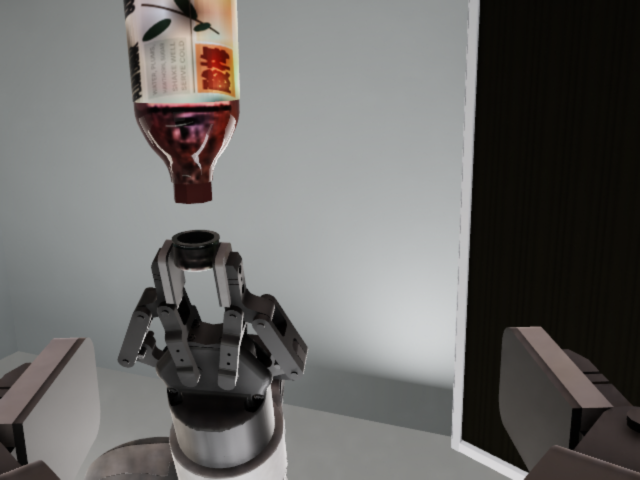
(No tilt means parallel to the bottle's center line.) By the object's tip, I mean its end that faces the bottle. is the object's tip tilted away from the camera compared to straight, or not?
no

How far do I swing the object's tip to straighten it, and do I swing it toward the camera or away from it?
5°, away from the camera

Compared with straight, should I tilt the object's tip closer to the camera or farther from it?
Farther from the camera.
